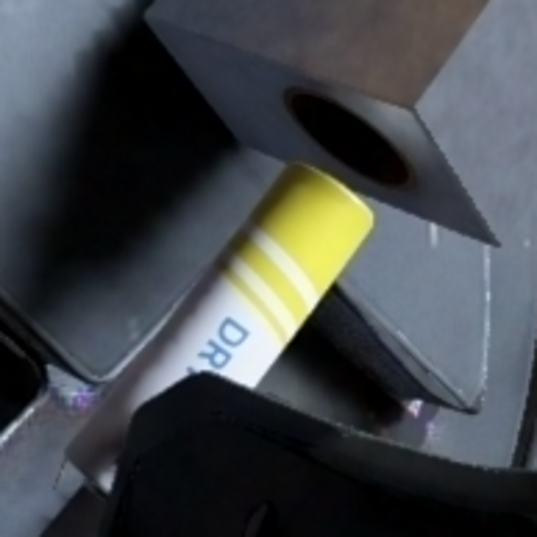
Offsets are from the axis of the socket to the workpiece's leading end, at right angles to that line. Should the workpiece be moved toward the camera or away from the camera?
away from the camera

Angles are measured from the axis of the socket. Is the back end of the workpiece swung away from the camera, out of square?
Yes

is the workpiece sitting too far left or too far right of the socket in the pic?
too far right
